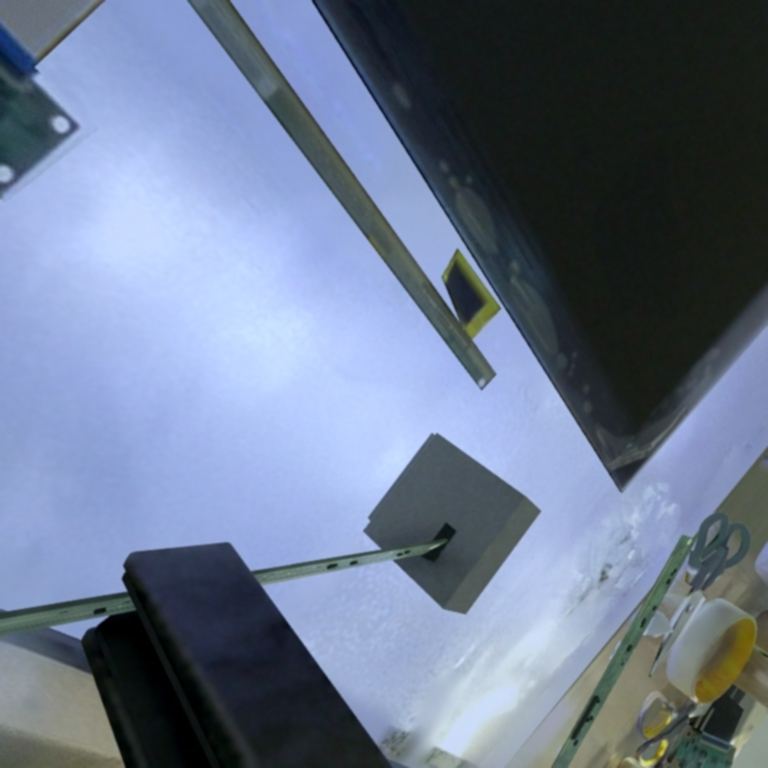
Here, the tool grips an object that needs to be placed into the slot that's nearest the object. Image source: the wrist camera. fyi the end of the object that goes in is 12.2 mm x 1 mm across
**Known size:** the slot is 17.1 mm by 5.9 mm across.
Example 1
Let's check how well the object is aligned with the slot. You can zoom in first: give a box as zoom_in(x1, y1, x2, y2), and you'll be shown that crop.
zoom_in(360, 490, 470, 600)
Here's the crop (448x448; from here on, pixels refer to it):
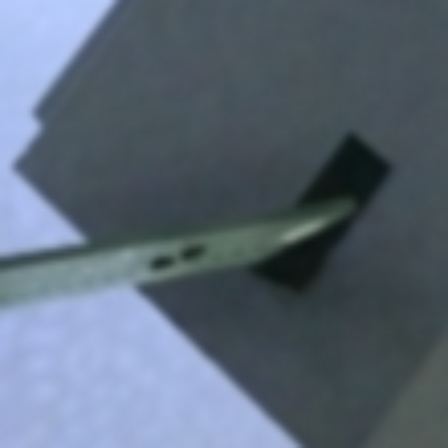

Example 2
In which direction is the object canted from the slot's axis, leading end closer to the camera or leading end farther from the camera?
Closer

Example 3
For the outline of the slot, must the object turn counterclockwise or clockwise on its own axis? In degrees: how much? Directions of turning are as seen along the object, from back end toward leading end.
Counterclockwise, 30 deg

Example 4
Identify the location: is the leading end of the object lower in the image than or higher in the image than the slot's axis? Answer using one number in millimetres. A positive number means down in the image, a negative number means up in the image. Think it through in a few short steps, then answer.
Leading end at (305, 229), slot at (319, 219)
Gap along the axis ≈ 3.8 mm
Pushed straight in, it lands at (320, 236)
Its miss has a component of 14.6 px down in the image
Scale that way ≈ 10.62 px/mm
Offset = 14.6 / 10.62 = 1.4 mm
Answer: 1.4

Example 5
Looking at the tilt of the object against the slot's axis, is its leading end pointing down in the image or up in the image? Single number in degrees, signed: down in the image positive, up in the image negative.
-17

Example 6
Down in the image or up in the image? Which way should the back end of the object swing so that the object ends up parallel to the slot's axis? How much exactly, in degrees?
Up, 17 deg

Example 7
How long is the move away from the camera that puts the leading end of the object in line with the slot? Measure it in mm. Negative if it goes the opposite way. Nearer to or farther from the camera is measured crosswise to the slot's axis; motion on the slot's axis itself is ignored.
0.8

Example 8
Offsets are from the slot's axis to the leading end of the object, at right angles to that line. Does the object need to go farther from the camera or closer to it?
Farther from the camera, by 0.8 mm.

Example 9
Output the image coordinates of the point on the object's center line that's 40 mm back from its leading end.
(52, 275)

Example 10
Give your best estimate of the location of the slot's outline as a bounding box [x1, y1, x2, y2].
[244, 130, 394, 311]

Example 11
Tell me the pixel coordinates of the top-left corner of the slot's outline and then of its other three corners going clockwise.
(350, 130), (394, 167), (287, 311), (244, 271)

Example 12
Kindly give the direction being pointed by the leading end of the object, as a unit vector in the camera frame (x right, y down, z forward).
[0.59, 0.13, 0.80]
